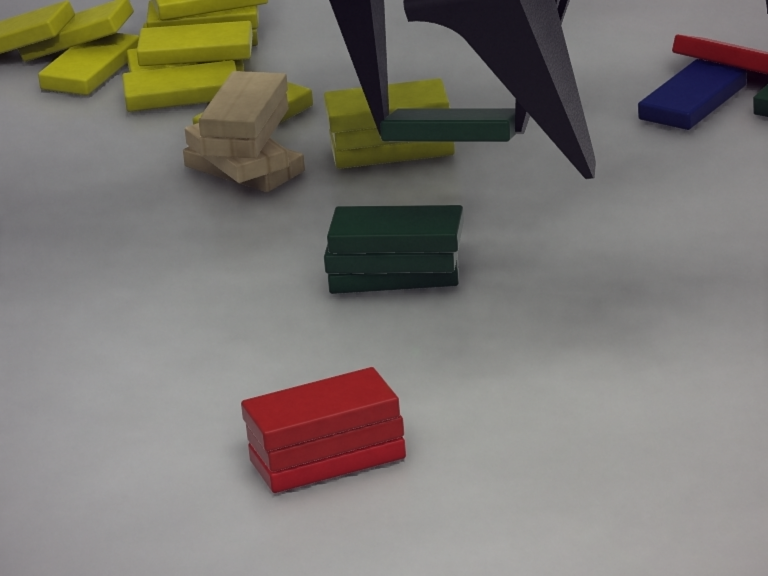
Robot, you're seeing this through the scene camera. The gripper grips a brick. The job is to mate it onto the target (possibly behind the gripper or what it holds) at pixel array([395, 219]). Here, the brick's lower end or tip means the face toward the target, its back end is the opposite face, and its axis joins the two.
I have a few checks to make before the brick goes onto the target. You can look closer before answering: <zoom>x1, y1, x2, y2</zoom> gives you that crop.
<zoom>230, 0, 690, 460</zoom>
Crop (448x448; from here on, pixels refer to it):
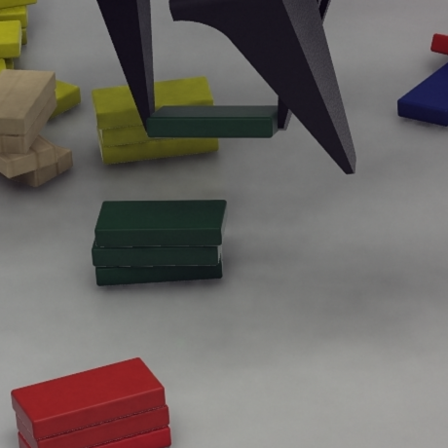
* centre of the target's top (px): (160, 213)
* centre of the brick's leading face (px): (216, 132)
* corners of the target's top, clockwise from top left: (101, 199), (227, 198), (221, 228), (93, 229)
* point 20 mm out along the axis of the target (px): (156, 159)
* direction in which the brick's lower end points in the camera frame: [0.05, 0.97, 0.24]
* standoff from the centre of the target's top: 26.3 mm
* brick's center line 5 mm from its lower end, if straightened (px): (215, 118)
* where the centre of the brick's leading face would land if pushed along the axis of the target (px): (221, 203)
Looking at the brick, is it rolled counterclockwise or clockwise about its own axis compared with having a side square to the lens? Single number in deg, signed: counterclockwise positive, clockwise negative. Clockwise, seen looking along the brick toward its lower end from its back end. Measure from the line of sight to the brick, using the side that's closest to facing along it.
-14
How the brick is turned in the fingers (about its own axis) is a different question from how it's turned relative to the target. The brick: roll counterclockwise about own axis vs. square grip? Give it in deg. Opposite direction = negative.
-7
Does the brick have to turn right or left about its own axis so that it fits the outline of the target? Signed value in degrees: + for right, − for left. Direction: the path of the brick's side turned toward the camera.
7
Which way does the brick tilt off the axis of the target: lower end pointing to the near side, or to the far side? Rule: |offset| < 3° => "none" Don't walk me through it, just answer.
near side
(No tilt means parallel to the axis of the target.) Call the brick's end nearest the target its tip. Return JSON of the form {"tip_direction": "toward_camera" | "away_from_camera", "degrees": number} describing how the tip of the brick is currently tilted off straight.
{"tip_direction": "toward_camera", "degrees": 14}
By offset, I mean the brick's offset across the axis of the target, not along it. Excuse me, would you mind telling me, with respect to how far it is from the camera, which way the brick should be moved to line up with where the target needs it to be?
Nearer the camera
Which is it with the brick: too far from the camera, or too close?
Too far from the camera, 4.2 mm.
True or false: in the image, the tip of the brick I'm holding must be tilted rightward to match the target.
True
